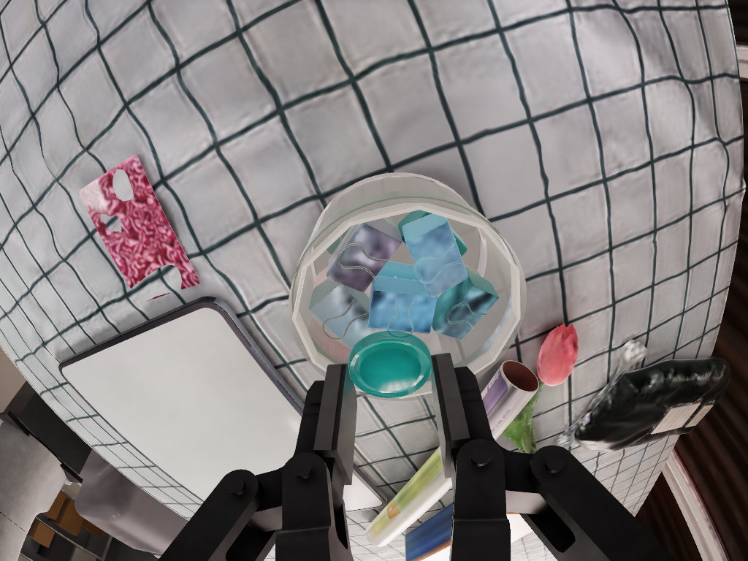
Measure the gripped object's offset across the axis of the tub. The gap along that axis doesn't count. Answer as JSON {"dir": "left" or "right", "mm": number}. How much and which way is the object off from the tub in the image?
{"dir": "left", "mm": 9.5}
